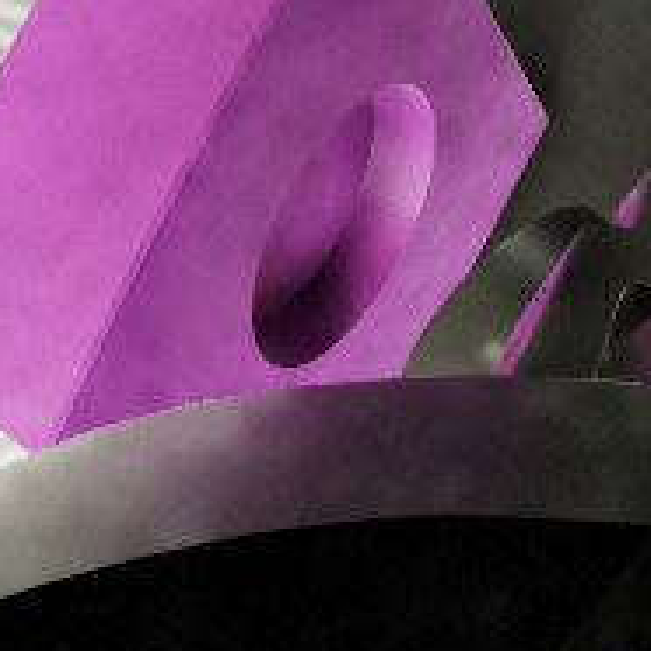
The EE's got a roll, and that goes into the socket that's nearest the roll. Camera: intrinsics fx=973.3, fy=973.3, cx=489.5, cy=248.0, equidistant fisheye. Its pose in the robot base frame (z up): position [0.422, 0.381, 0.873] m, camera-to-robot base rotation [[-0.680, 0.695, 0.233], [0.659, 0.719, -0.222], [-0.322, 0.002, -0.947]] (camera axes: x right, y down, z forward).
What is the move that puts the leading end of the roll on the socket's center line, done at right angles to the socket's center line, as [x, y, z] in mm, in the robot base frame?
[-2.4, -0.9, 1.1]
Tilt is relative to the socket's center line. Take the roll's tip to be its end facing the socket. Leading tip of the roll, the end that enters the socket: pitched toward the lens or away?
Away
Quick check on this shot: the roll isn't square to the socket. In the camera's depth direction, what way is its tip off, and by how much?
Away from the camera, 7°
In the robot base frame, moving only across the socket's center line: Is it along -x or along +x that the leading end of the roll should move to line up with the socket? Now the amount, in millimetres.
-x, 2.4 mm
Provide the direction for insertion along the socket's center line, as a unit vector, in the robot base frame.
[0.36, -0.93, 0.00]
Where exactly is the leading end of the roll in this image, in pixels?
(500, 322)
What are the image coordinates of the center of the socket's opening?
(351, 230)
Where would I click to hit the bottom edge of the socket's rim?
(281, 367)
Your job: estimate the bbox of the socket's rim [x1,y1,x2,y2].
[252, 84, 435, 368]
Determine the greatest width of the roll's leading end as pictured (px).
292 px
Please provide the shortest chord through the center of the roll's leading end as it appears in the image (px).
104 px
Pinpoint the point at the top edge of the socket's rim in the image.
(423, 93)
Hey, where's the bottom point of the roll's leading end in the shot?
(409, 432)
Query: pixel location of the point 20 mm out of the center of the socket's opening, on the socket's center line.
(451, 281)
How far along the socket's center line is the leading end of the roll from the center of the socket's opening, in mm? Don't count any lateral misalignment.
29.9 mm
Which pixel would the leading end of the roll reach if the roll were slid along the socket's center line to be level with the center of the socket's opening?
(348, 243)
